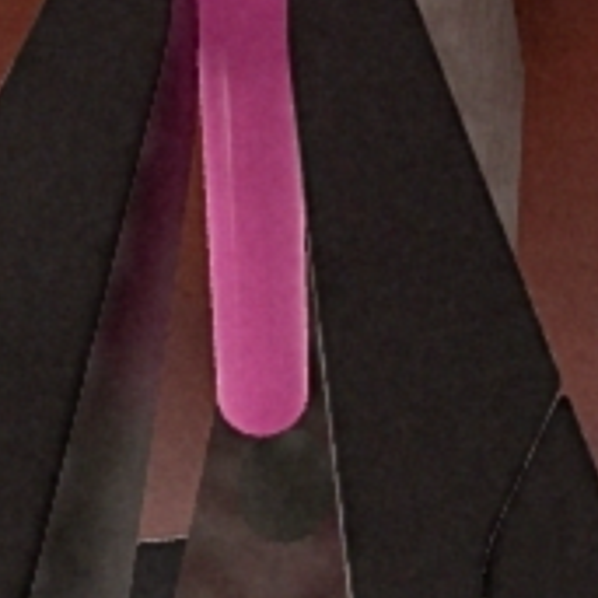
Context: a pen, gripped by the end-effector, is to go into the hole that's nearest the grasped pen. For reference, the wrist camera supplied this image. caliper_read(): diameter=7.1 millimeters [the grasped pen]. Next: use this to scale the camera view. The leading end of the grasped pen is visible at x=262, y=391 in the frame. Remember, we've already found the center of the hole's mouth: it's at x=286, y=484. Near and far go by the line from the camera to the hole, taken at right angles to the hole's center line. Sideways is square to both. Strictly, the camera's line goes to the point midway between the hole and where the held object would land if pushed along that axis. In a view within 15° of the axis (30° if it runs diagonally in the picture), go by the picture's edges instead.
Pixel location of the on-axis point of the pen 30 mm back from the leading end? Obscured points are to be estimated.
x=250, y=95

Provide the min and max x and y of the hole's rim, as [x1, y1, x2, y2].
[237, 429, 336, 543]

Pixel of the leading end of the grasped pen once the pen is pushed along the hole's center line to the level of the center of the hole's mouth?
x=286, y=448

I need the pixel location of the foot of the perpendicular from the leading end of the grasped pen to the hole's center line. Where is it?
x=262, y=428

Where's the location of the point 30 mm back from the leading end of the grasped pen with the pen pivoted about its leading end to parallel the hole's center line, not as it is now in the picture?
x=169, y=171

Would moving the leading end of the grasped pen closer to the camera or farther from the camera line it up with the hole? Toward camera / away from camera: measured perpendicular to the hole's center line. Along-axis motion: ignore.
closer

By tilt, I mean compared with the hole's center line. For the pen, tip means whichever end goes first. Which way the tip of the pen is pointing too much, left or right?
It points too much to the left.

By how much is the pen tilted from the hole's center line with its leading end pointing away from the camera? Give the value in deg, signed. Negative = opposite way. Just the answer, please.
-6

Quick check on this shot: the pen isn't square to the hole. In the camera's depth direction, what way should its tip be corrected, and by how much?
Away from the camera, 6°
